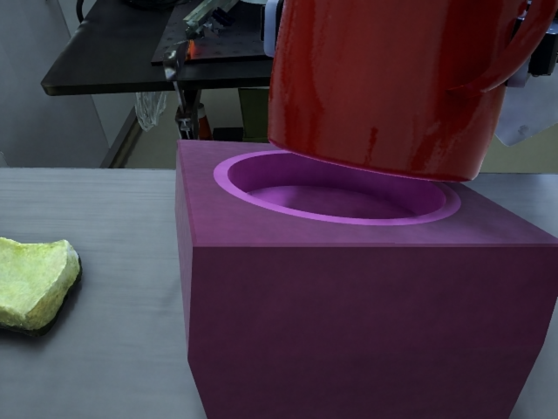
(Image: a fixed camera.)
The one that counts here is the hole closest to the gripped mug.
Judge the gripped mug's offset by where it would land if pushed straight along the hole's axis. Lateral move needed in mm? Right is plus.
-11 mm

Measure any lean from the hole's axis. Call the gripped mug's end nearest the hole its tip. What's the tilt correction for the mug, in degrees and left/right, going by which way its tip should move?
3° right

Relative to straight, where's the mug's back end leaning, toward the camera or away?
It's leaning away from the camera.
